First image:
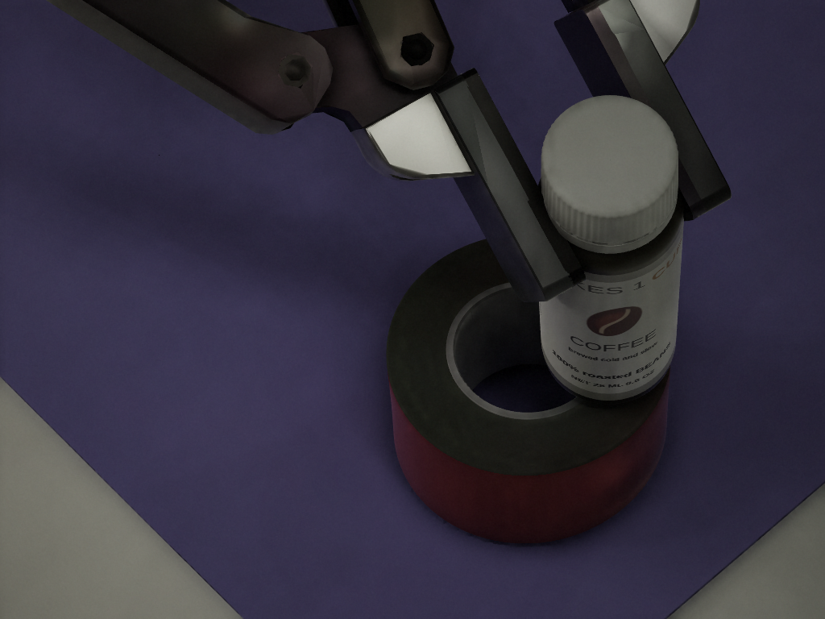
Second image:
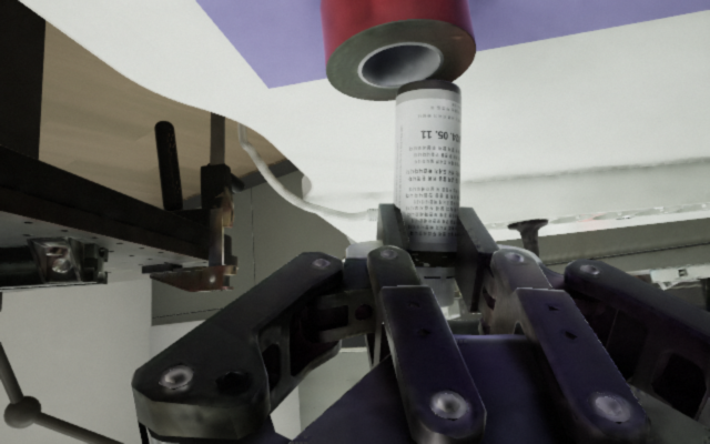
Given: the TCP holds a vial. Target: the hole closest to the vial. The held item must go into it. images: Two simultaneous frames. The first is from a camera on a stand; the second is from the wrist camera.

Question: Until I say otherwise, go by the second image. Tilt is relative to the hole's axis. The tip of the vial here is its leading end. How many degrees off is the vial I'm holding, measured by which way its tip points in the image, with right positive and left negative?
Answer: 8°
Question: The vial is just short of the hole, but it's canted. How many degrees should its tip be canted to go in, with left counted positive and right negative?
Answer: +8°
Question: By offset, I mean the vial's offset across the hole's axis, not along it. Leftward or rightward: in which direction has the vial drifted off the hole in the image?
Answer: Rightward
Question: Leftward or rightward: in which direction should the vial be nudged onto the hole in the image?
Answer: Leftward
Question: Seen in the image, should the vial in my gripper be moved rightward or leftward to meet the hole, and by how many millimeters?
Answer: Leftward, 9 mm
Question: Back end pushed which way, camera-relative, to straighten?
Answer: Toward the camera.
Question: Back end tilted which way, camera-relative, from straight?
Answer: Away from the camera.
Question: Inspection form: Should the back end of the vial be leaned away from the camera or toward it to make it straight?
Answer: The back end should be leaned 8° toward the camera.
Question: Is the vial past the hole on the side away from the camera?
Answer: Yes
